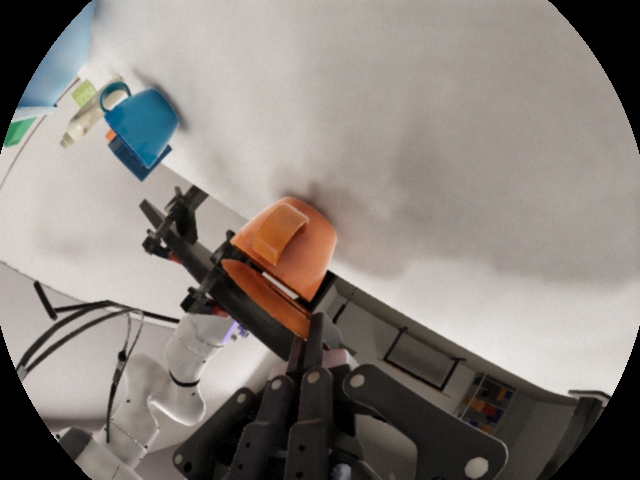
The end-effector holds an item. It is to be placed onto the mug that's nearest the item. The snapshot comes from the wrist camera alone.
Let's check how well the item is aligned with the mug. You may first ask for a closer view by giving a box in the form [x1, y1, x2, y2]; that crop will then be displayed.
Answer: [200, 160, 380, 340]
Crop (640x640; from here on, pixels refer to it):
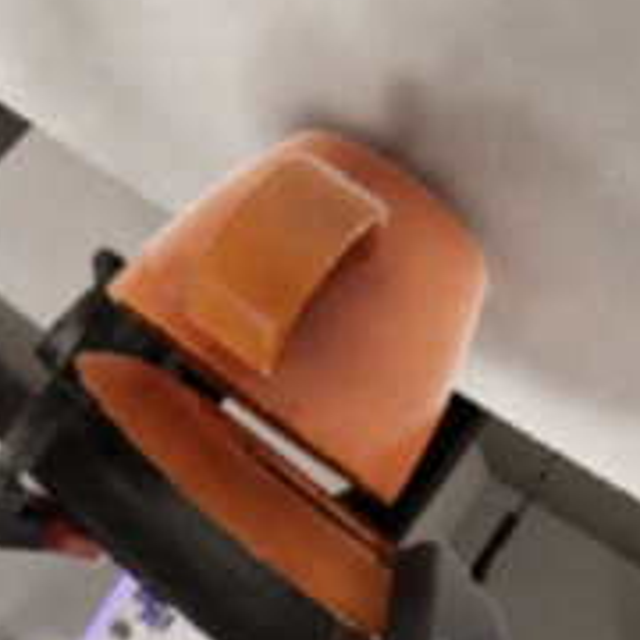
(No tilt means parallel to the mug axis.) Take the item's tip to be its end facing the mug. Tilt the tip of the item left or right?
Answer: Left
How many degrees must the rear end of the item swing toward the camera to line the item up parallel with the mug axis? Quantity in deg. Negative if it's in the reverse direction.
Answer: 3
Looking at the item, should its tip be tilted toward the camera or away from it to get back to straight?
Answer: away
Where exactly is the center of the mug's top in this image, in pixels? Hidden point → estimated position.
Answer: (244, 402)
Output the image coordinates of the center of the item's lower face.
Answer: (311, 484)
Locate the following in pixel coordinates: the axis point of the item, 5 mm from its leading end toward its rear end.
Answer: (295, 505)
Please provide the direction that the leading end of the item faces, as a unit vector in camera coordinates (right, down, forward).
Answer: [0.61, -0.75, 0.23]
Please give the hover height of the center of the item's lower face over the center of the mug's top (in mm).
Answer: 4.2 mm
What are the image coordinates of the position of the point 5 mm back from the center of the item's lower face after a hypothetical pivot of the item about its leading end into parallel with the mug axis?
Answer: (296, 506)
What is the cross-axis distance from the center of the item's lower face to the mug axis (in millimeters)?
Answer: 27.0 mm
